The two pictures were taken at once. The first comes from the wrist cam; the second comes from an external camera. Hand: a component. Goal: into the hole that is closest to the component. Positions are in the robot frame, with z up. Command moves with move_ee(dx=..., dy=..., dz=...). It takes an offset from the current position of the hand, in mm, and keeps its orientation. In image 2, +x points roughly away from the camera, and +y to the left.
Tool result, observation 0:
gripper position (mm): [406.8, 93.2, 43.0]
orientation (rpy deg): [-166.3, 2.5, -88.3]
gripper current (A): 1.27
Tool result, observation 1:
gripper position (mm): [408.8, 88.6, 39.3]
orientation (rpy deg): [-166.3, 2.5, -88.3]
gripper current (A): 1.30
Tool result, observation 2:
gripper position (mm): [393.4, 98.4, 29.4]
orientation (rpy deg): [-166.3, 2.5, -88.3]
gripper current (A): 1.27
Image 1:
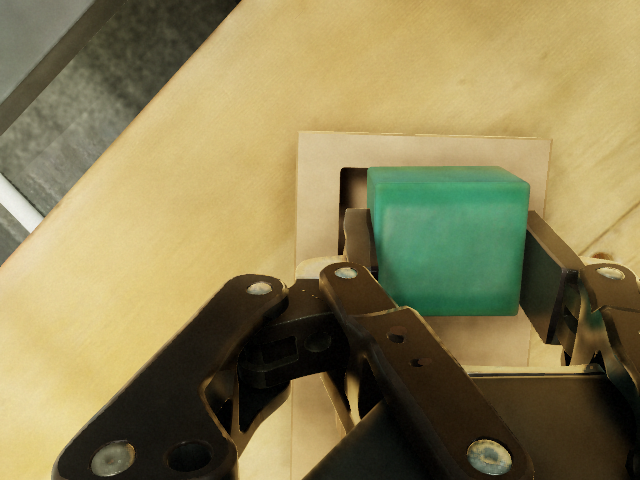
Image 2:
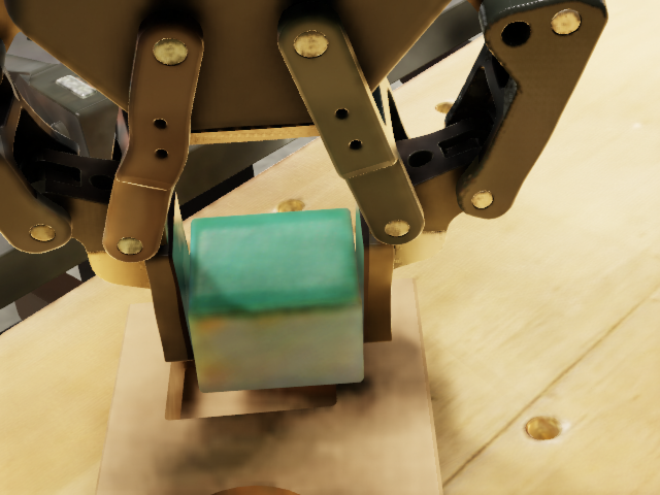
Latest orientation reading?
[-166.3, 2.5, -88.3]
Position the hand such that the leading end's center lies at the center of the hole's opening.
move_ee(dx=-2.9, dy=7.5, dz=-4.6)
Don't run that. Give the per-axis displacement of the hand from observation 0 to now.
[-13.4, 5.2, -13.6]
